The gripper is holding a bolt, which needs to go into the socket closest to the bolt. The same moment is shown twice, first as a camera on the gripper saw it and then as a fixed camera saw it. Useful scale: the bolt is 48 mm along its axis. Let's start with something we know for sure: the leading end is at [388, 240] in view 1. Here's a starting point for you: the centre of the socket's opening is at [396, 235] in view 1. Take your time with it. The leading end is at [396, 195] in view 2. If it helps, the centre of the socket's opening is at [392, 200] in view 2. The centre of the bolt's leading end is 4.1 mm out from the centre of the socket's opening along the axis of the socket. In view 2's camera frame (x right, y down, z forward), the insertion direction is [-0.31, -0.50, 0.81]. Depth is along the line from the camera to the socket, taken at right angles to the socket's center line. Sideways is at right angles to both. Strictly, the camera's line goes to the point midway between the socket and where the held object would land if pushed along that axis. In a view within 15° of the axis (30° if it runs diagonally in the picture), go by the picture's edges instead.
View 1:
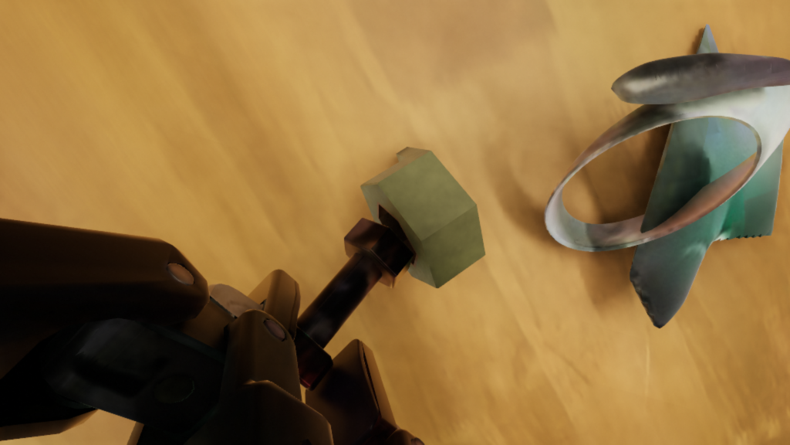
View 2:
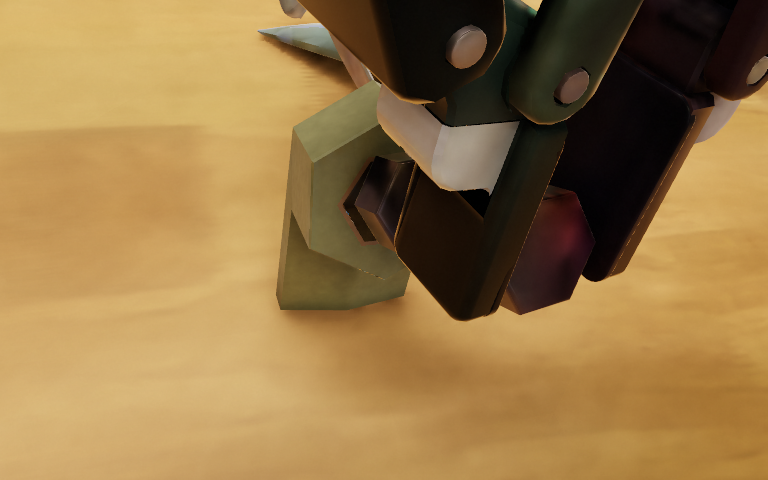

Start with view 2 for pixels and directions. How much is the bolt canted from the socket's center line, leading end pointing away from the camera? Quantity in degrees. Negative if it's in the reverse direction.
3
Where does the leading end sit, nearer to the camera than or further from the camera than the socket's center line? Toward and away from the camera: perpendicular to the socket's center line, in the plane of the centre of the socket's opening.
Nearer
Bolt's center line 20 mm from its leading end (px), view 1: [348, 288]
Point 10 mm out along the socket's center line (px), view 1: [371, 251]
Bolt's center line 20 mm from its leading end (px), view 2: [450, 216]
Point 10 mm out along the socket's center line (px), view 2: [406, 221]
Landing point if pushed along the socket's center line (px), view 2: [390, 186]
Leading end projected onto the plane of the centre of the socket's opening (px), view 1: [398, 233]
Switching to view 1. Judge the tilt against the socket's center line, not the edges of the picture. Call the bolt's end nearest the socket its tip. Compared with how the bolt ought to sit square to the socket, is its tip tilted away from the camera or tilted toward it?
Away from the camera
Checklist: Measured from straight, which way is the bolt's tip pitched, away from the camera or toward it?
The tip is pitched 10° away from the camera.
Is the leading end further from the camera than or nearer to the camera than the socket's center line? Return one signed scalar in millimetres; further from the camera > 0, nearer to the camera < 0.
-3.7
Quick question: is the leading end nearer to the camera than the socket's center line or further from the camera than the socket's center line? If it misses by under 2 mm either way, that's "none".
Nearer
